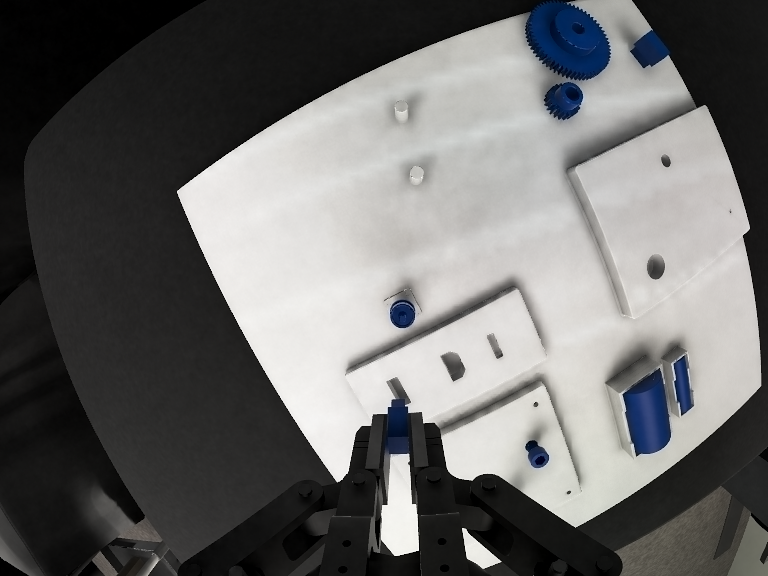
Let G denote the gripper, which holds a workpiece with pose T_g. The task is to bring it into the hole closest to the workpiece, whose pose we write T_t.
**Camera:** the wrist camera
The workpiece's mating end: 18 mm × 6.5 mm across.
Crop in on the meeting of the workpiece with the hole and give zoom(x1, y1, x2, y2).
zoom(340, 320, 480, 460)
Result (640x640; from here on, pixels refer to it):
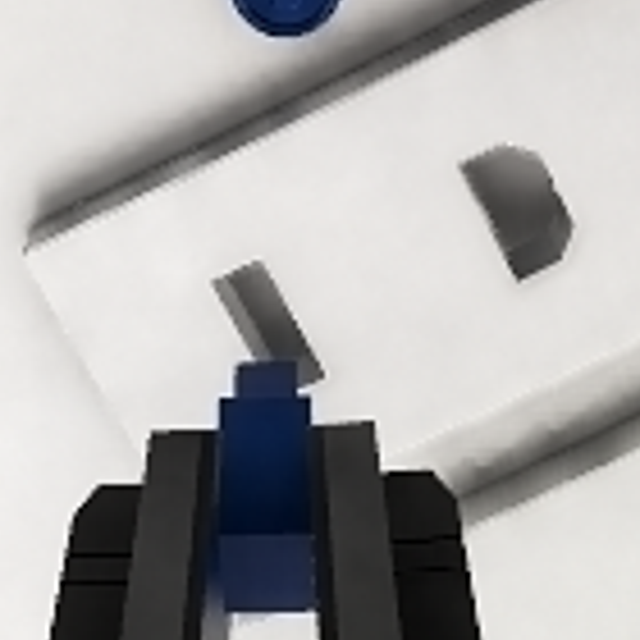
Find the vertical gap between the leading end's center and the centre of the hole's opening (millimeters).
42 mm
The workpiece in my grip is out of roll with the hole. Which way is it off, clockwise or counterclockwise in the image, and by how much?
Clockwise, by 25°.
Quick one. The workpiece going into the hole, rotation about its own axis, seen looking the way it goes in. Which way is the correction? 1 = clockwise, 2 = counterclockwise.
2
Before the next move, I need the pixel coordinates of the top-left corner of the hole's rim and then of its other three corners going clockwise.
(209, 281), (260, 257), (327, 376), (276, 399)
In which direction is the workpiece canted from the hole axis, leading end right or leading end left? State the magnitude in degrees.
Left, 1 degree
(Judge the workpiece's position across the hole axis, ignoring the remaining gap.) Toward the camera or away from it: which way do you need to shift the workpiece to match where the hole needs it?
Away
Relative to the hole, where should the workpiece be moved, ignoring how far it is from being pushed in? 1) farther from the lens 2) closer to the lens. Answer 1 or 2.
1
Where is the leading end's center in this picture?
(269, 433)
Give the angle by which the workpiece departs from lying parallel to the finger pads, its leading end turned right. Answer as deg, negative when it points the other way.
0
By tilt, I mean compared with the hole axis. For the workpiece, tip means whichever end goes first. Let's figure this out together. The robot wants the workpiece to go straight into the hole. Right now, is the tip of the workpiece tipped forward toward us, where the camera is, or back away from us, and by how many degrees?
Forward toward us, 5 degrees.
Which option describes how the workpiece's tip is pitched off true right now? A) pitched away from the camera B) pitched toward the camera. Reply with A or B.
B
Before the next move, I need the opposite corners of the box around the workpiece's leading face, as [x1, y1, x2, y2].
[235, 360, 302, 501]
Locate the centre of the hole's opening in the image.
(269, 330)
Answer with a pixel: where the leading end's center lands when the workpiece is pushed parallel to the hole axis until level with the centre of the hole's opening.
(274, 288)
